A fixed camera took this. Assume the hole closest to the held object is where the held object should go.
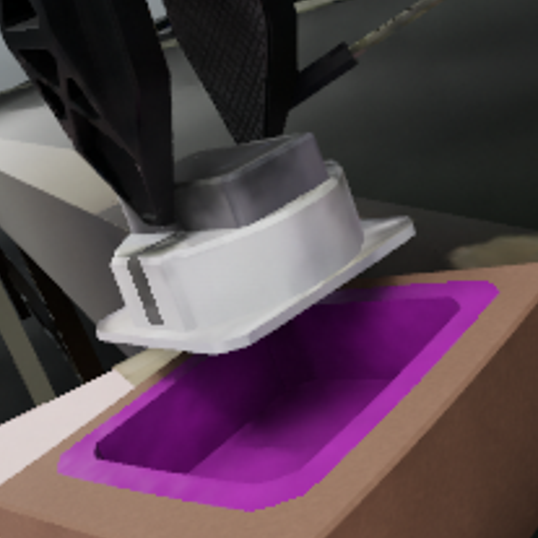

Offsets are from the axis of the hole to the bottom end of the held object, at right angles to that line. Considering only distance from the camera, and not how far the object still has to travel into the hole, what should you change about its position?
Move it closer to the camera
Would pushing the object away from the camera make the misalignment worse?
Yes
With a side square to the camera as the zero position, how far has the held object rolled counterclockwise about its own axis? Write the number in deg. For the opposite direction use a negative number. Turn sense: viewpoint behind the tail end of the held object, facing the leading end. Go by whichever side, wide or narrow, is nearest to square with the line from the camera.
35.3
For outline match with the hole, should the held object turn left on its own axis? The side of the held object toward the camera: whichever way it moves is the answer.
No
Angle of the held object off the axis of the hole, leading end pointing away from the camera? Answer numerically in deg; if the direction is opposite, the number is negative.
-1.0
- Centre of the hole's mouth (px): [275, 380]
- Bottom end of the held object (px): [257, 291]
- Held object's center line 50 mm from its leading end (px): [160, 40]
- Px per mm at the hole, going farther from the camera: 2.3
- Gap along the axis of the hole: 0.63 cm
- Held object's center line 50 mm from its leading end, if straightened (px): [147, 46]
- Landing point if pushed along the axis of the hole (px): [269, 320]
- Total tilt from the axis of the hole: 3.3 degrees
